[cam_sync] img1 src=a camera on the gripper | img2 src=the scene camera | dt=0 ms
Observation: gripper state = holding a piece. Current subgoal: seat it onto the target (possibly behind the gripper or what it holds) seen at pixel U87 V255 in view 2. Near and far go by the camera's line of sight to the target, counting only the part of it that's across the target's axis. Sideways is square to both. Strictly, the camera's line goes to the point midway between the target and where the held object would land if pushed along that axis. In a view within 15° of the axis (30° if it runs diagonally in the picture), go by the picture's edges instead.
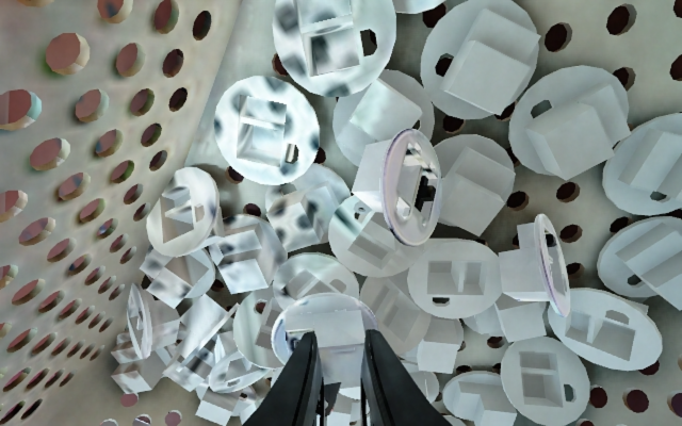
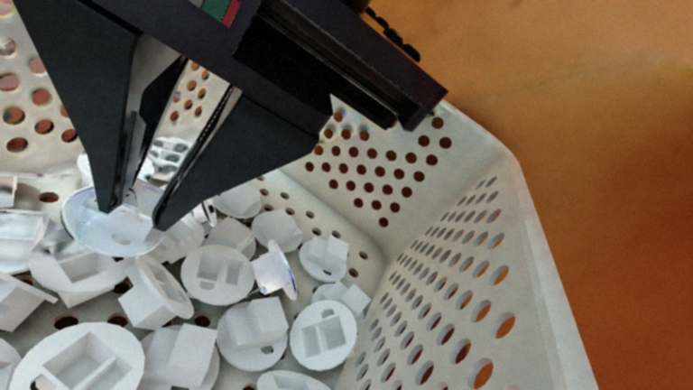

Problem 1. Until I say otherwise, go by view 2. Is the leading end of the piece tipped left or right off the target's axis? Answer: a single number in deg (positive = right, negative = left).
-12
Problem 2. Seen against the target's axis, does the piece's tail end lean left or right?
Right
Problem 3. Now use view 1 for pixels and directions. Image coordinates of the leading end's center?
(325, 332)
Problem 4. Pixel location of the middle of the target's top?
(315, 291)
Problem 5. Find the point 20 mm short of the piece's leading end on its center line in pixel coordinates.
(329, 387)
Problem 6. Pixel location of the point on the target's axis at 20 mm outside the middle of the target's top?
(304, 330)
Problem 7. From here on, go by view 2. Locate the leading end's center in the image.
(115, 222)
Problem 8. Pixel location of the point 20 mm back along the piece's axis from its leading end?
(137, 187)
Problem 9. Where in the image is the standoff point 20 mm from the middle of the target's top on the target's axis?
(92, 221)
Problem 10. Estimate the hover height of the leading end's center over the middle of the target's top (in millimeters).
21 mm
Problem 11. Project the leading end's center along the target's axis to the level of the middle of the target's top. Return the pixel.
(108, 258)
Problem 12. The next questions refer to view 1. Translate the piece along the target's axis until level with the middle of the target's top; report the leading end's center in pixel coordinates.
(334, 290)
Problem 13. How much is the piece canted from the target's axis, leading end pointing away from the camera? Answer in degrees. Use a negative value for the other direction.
4
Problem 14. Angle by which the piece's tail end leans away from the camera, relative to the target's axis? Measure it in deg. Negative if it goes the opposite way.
-4
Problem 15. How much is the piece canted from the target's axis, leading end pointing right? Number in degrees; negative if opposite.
-11
